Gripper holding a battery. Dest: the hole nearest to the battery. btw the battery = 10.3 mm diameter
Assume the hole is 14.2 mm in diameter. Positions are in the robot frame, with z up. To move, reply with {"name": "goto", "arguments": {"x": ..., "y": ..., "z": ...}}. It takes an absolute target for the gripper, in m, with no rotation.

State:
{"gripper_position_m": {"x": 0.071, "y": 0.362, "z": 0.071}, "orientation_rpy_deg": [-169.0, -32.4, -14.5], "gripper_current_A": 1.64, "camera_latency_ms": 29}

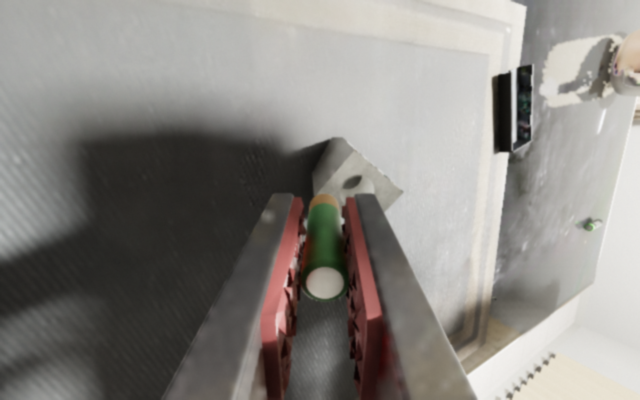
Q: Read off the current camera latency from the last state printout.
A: 29 ms
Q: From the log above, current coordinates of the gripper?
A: {"x": 0.071, "y": 0.362, "z": 0.071}
